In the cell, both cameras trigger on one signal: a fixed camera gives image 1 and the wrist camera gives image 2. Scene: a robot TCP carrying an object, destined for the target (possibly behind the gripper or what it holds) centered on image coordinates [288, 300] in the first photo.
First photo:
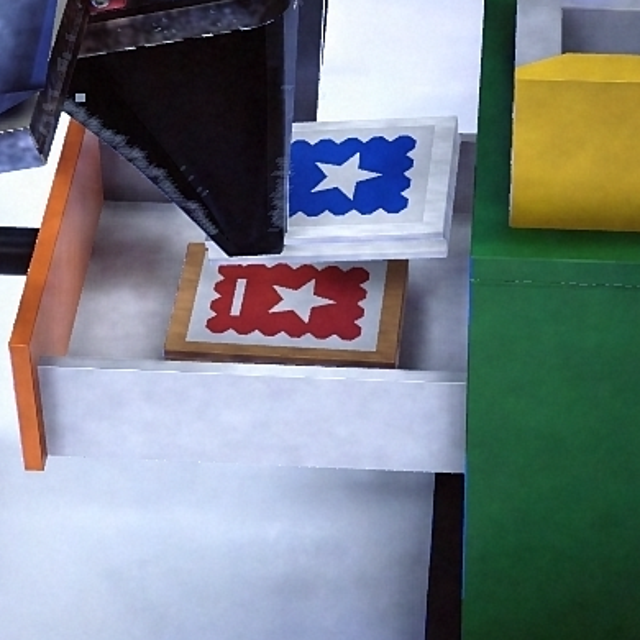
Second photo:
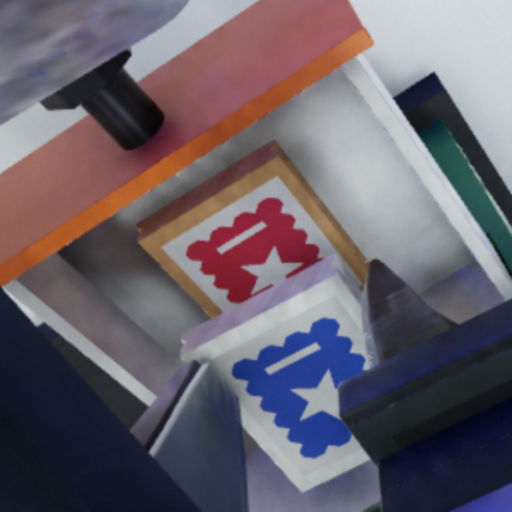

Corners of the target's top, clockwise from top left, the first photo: (188, 240), (410, 253), (394, 364), (161, 349)
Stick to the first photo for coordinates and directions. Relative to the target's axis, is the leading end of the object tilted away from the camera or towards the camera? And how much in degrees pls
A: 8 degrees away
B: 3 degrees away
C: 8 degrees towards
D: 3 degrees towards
B
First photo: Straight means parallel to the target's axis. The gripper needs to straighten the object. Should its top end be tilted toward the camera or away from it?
away
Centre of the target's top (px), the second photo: (265, 267)
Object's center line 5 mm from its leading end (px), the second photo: (318, 387)
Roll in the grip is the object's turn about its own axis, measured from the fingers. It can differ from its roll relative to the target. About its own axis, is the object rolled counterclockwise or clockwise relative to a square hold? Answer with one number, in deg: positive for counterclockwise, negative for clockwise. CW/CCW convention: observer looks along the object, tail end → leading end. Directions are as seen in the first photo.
-1
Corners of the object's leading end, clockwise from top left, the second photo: (180, 334), (334, 252), (440, 401), (300, 470)
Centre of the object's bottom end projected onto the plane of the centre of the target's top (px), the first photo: (339, 299)
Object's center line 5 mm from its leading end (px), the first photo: (333, 180)
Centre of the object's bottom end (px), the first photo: (337, 202)
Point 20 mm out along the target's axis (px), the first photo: (285, 213)
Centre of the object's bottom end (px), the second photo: (316, 369)
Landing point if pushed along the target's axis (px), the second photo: (294, 291)
